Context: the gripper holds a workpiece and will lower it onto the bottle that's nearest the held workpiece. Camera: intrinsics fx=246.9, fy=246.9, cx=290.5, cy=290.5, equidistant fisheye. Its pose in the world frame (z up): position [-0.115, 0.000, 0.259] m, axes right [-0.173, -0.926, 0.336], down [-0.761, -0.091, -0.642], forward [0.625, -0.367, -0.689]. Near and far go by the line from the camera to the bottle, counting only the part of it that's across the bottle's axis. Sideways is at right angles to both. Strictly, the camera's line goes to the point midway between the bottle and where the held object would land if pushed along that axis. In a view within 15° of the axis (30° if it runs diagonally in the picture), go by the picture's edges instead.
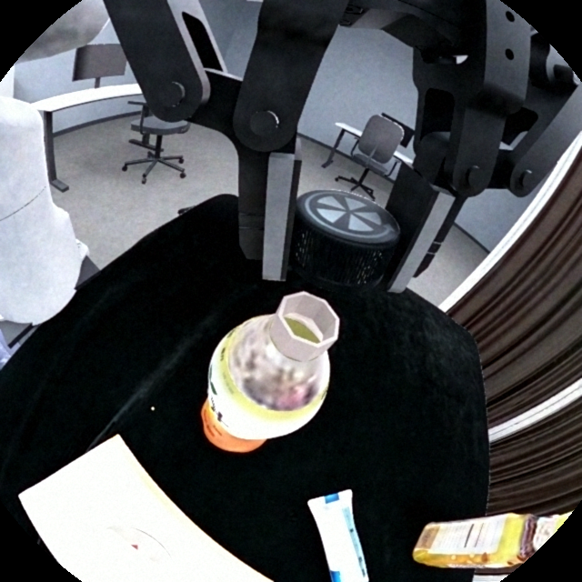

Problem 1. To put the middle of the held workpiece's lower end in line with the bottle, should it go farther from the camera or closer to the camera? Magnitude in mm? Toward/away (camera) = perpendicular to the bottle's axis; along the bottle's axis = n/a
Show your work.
Bottom at (335, 256), bottle at (310, 317)
Gap along the axis ≈ 27.5 mm
Pushed straight on, it lands at (303, 308)
Its miss has a component of 3.6 px farther from the camera
Scale that way ≈ 1.88 px/mm
Offset = 3.6 / 1.88 = 1.9 mm
Answer: Closer, 1.9 mm
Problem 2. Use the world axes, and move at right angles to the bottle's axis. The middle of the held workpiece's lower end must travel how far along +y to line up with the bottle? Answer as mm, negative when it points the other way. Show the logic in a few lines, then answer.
Move right ≈ 4.2 mm, along [-0.62, -0.78, 0.00]
Move farther from the camera ≈ -1.9 mm, along [0.78, -0.62, 0.00]
y: 4.2 × -0.78 + -1.9 × -0.62 = -2.1 mm
Answer: -2.1
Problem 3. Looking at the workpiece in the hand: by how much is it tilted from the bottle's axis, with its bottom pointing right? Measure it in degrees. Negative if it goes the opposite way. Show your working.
Bottom at (335, 256)
10 mm back along its center line: (343, 229)
If it were straight, that would be at (350, 231)
The difference has a component of 6.4 px left
At about 3.44 px/mm, that's 6.4 / 3.44 = 1.9 mm
Its tail end leans asin(1.9 / 10) = 11° that way, so its bottom points right
Answer: +11
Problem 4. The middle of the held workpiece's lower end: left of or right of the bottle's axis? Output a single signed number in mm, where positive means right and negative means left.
-4.2
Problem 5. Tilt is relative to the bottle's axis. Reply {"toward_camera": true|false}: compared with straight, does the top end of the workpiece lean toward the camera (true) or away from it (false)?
{"toward_camera": true}
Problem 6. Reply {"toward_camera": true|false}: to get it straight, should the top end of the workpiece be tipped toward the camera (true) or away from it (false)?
{"toward_camera": false}
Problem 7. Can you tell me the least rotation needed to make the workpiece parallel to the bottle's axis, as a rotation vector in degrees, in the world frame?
[12, -2, 0]
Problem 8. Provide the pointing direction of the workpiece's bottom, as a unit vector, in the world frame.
[-0.03, -0.21, -0.98]
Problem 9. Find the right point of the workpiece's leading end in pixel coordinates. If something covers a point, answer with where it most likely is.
(381, 277)
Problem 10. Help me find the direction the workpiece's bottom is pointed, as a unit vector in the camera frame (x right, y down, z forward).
[-0.13, 0.67, 0.73]
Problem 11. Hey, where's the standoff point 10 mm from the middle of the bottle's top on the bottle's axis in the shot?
(321, 301)
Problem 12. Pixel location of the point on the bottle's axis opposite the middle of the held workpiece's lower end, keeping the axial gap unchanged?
(345, 266)
